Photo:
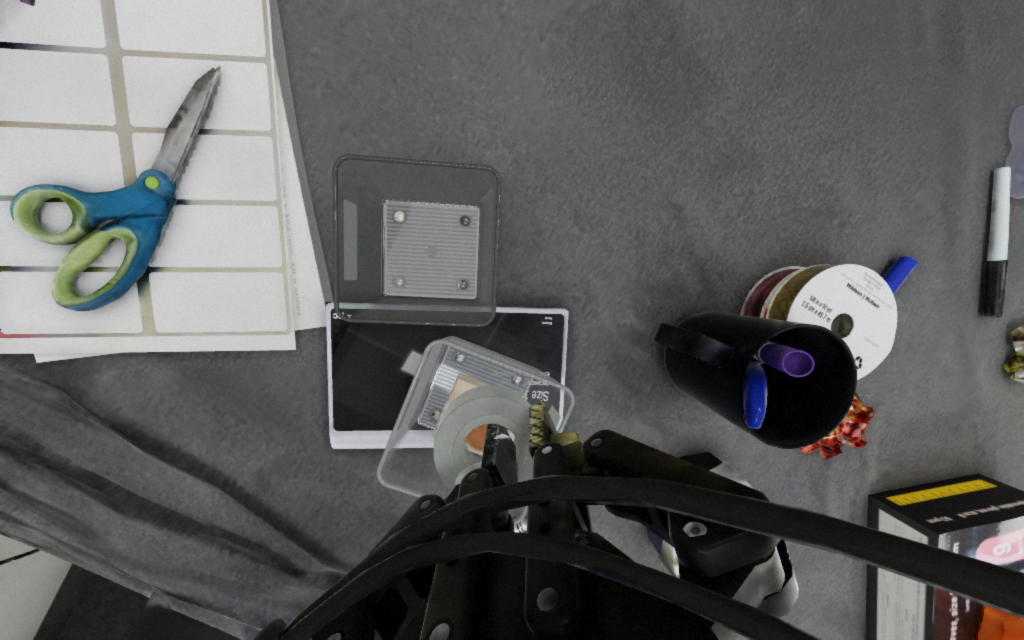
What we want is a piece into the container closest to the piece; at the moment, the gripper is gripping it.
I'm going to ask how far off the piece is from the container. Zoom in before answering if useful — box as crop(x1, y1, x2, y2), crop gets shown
crop(230, 190, 630, 590)
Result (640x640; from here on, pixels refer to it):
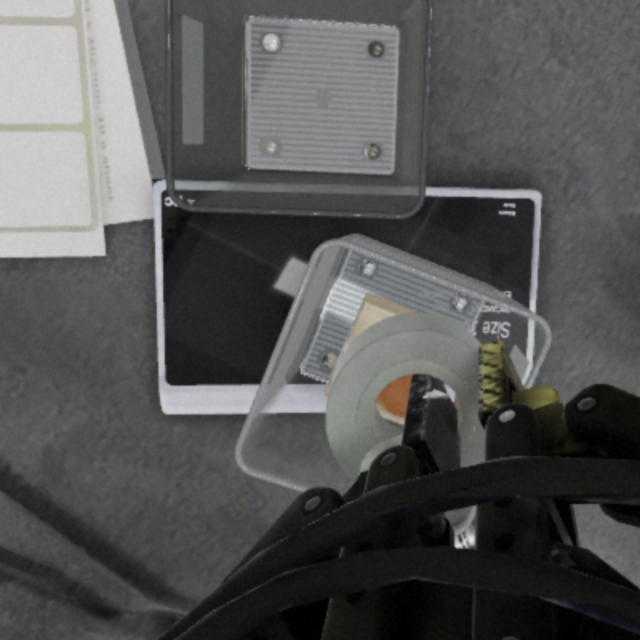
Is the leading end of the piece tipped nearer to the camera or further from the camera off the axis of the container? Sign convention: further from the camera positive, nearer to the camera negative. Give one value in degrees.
2
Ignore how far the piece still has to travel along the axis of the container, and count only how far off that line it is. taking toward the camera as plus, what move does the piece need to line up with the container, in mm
-16 mm
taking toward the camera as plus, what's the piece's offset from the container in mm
+16 mm
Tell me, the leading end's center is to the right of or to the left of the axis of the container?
right
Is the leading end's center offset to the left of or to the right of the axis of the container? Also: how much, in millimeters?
7 mm right
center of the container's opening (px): [395, 395]
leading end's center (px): [414, 391]
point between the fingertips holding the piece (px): [469, 383]
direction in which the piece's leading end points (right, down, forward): [-0.09, -0.10, 0.99]
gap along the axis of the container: 33 mm
